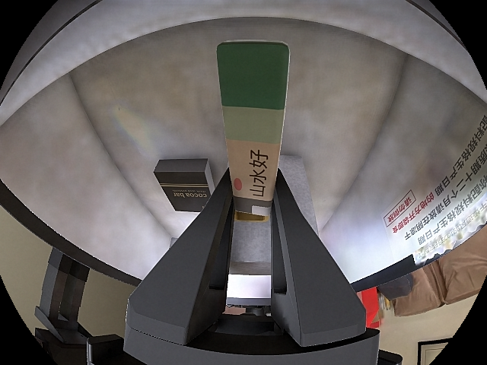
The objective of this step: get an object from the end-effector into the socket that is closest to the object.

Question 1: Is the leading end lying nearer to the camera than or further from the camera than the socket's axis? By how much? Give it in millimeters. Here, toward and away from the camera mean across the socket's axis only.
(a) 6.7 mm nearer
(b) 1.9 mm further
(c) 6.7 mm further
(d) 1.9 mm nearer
a
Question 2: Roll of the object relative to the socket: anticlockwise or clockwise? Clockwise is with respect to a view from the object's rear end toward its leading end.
Clockwise
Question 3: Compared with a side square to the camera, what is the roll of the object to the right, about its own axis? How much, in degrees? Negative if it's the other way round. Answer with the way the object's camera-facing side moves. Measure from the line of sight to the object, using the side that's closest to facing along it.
-9
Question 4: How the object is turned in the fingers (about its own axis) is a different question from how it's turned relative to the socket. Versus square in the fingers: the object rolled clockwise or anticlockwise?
Clockwise
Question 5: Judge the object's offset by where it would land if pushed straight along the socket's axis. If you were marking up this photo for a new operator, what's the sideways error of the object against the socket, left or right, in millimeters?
Right, 1.8 mm
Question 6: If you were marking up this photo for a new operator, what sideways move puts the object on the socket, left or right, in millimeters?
Left, 1.8 mm
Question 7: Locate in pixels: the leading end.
(253, 208)
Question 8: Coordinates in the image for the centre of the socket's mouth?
(250, 213)
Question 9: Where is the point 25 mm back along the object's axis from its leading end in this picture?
(253, 179)
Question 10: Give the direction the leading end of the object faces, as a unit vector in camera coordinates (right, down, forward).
[0.03, 0.65, 0.76]
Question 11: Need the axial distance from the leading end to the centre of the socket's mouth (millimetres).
17.0
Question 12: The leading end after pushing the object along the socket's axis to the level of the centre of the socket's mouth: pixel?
(252, 221)
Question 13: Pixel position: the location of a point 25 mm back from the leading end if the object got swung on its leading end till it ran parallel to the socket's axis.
(254, 179)
